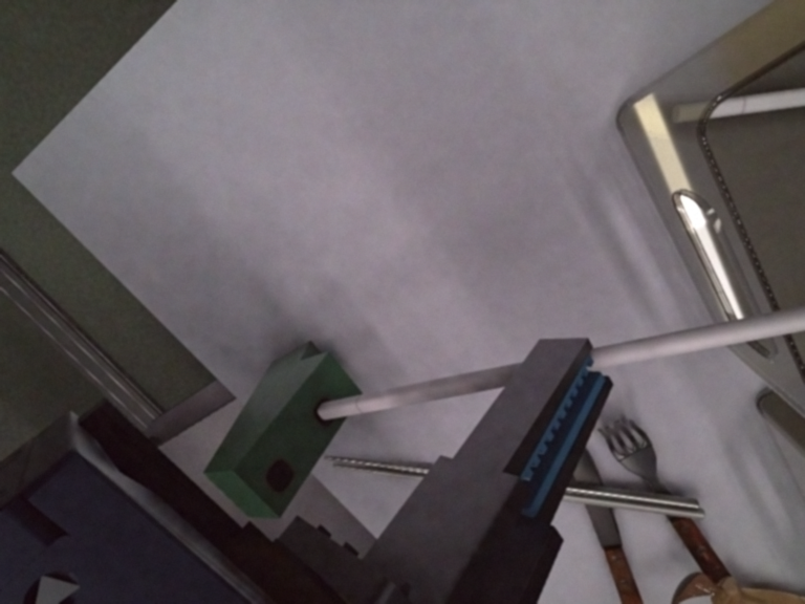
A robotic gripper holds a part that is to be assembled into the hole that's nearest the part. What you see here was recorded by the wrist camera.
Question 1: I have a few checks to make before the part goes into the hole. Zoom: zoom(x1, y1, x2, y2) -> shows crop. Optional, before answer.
zoom(270, 370, 380, 480)
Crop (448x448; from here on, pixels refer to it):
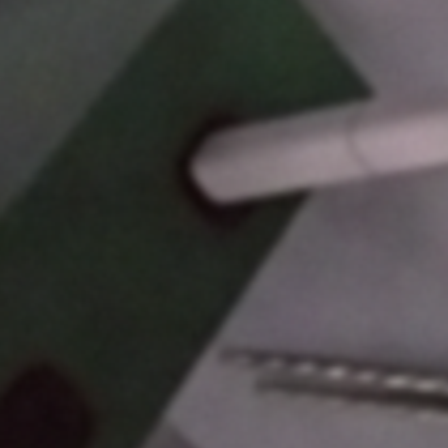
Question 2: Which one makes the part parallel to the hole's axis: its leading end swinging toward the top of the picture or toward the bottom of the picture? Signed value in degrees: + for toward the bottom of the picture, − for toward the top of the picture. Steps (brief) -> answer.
Leading end at [215, 167]
30 mm back along its center line: [398, 132]
If it were straight, that would be at [390, 133]
The difference has a component of 0.1 px toward the top of the picture
At about 9.67 px/mm, that's 0.1 / 9.67 = 0.0 mm
Its tail end leans asin(0.0 / 30) = 0° that way
Final answer: 0
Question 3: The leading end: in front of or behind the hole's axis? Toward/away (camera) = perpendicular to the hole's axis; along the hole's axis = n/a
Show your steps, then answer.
Leading end at [215, 167], hole at [224, 172]
Gap along the axis ≈ 3.8 mm
Pushed straight in, it lands at [195, 171]
Its miss has a component of 28.7 px toward the viewer
Scale that way ≈ 6.87 px/mm
Offset = 28.7 / 6.87 = 4.2 mm
Final answer: In front
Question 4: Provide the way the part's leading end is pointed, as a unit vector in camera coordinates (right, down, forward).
[-0.75, 0.27, 0.60]
